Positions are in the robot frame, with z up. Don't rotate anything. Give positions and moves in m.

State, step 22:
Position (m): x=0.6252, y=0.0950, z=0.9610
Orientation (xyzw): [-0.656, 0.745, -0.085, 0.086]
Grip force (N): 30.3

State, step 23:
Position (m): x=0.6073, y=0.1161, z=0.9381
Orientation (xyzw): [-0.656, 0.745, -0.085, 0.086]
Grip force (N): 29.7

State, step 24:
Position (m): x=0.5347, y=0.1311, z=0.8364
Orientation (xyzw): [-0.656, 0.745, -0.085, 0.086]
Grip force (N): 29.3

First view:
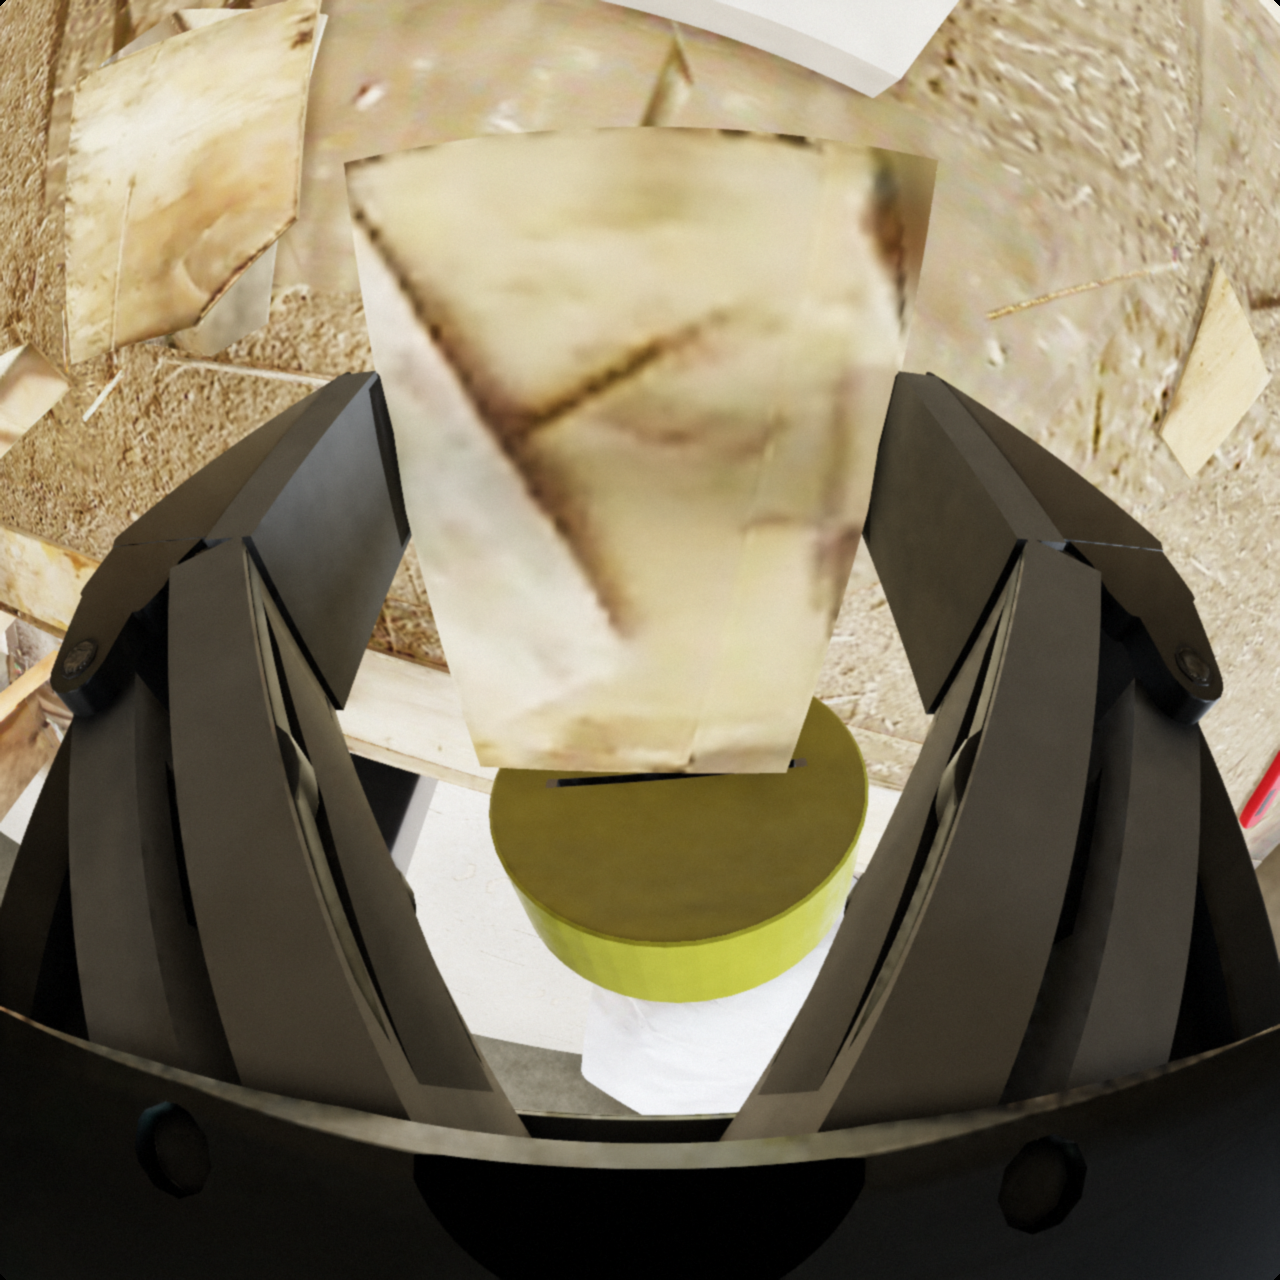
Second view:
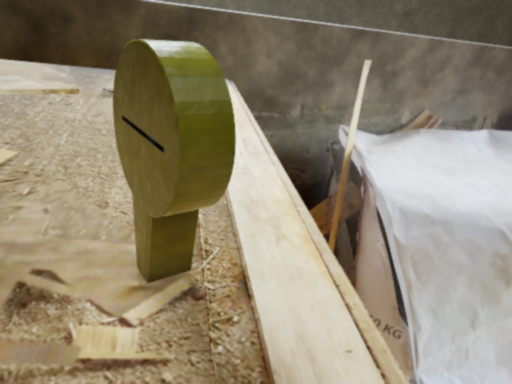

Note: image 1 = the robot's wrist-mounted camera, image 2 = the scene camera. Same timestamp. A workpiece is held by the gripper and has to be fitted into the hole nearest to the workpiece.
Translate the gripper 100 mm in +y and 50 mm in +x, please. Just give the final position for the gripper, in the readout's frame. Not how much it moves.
x=0.5847, y=0.2311, z=0.8364
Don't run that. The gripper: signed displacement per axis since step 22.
x=-0.0905, y=0.0361, z=-0.1246
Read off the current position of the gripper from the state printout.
x=0.5347, y=0.1311, z=0.8364
